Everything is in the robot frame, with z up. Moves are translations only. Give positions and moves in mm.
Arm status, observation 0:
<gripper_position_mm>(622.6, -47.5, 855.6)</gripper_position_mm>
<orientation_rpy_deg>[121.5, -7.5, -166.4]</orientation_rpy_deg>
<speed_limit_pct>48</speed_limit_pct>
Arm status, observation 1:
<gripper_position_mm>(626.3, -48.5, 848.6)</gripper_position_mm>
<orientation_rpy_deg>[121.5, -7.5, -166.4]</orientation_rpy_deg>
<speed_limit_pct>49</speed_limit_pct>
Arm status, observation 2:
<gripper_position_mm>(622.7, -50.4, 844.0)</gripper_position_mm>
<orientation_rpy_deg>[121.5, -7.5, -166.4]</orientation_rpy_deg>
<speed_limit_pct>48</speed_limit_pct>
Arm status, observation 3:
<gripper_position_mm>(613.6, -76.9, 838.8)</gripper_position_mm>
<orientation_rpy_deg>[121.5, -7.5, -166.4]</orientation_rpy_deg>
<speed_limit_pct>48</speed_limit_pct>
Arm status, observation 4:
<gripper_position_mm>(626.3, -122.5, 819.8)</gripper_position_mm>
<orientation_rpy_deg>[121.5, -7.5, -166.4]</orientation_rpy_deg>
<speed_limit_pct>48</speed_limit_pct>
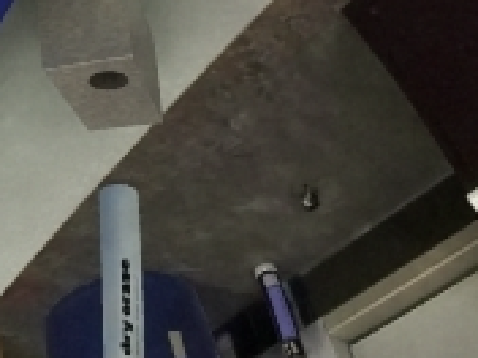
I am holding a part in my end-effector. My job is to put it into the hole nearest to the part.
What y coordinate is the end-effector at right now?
-122.5
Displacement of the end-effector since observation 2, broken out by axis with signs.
(3.6, -72.1, -24.2)
